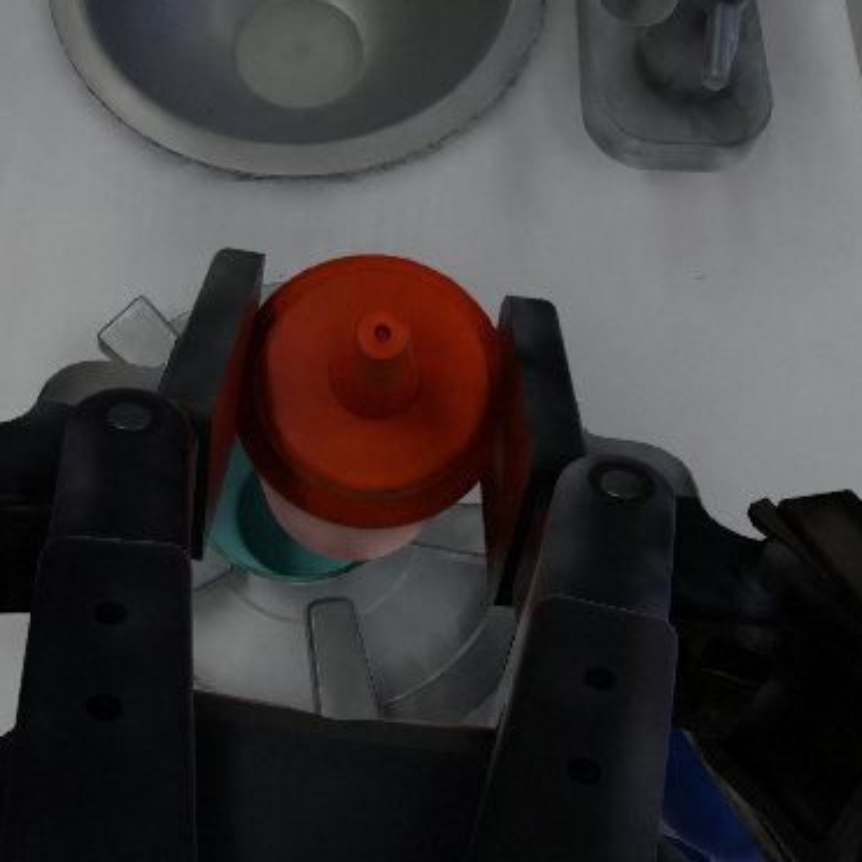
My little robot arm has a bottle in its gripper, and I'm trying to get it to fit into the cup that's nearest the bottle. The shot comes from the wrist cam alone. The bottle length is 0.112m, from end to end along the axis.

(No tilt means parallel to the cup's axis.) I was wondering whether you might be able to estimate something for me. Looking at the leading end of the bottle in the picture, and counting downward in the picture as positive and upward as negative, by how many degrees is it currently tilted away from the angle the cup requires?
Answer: -4°
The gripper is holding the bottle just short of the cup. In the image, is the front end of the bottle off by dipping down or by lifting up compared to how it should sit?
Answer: up
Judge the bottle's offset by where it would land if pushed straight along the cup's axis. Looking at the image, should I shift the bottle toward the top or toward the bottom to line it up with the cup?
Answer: Shift it toward the top of the image.
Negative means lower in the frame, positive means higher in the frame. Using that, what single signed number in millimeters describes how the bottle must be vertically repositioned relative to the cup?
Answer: +3.2 mm
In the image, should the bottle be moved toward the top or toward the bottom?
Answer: Top
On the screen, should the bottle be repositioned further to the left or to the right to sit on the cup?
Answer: It should be repositioned further to the left.
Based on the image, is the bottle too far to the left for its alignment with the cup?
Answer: No
